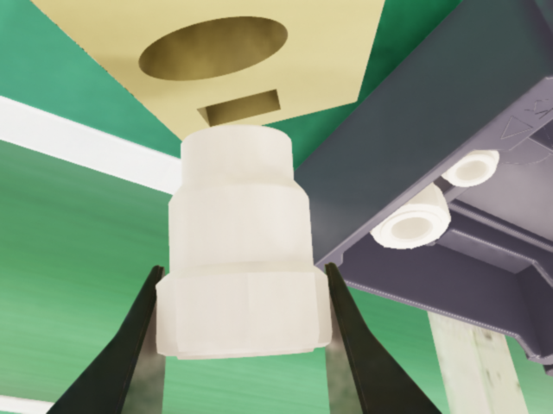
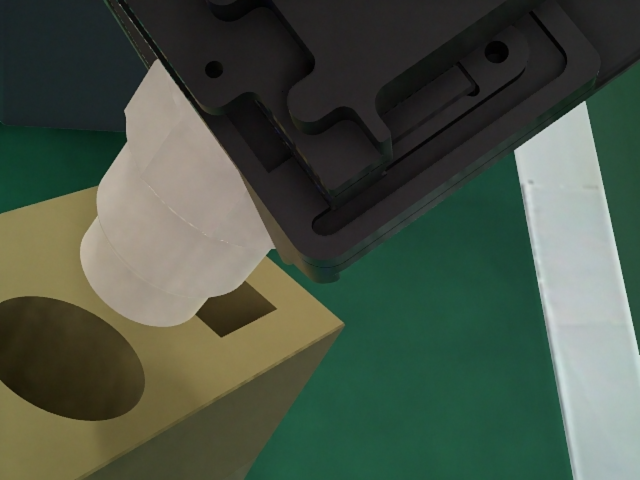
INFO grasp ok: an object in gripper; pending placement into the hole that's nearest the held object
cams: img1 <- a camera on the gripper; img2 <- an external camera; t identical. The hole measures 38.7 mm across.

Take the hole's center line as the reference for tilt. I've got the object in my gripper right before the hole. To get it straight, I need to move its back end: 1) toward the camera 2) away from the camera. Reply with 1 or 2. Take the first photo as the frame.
2

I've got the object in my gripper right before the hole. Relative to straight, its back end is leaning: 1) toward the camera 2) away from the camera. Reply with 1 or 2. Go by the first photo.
1

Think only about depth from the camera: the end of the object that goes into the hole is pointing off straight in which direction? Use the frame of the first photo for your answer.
Away from the camera

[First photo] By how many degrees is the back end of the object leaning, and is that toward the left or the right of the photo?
10°, toward the left.

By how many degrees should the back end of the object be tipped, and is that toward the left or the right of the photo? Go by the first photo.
10°, toward the right.

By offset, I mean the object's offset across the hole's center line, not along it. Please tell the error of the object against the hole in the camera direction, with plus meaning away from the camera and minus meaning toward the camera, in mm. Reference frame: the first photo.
+12.8 mm
